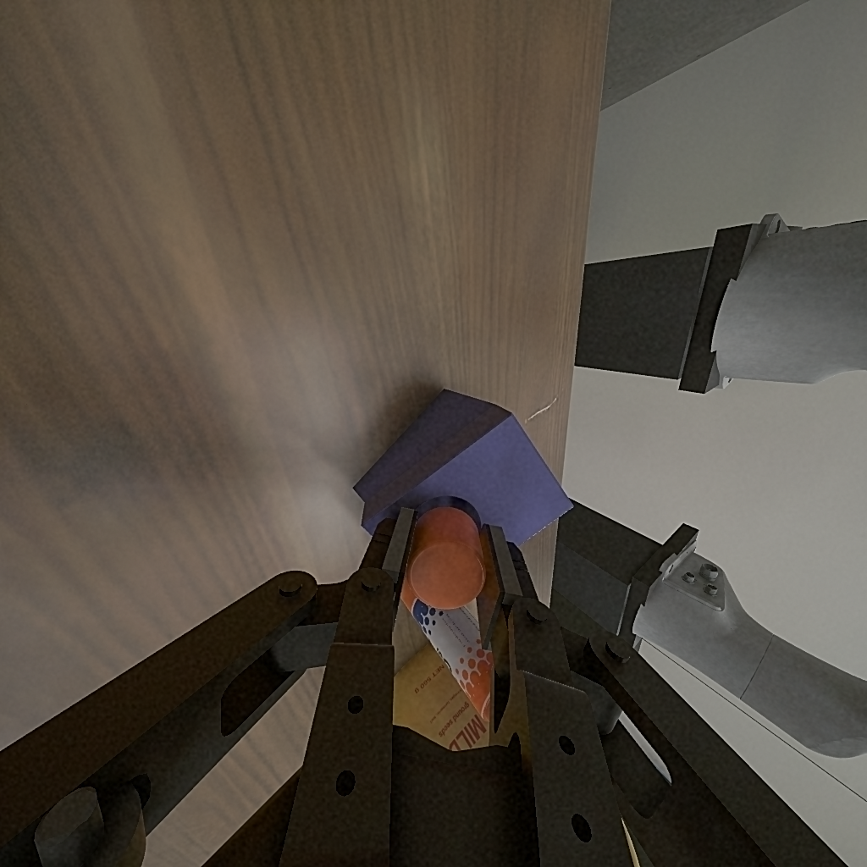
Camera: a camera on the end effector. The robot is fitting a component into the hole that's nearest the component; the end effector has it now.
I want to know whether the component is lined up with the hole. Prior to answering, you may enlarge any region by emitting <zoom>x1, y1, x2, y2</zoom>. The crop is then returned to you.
<zoom>380, 480, 520, 620</zoom>
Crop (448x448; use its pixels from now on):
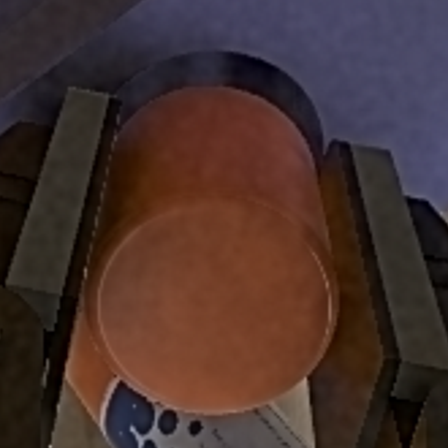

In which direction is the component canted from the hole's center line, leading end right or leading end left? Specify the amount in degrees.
9° right

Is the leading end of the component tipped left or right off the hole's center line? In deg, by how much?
9° right

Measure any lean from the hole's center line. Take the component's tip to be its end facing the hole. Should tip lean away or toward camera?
toward

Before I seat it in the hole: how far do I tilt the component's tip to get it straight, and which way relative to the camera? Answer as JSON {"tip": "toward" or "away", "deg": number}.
{"tip": "toward", "deg": 6}

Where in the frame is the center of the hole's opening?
x=205, y=162

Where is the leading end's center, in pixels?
x=209, y=183

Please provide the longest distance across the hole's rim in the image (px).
246

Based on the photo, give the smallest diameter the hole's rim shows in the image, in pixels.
211

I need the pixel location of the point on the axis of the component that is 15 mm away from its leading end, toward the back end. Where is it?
x=210, y=254

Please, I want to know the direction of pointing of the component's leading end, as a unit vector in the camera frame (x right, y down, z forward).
[0.04, -0.20, 0.98]

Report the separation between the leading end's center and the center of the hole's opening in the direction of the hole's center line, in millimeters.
4.2

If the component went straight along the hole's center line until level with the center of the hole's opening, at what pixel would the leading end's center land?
x=204, y=164

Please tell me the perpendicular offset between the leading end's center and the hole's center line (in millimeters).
0.4
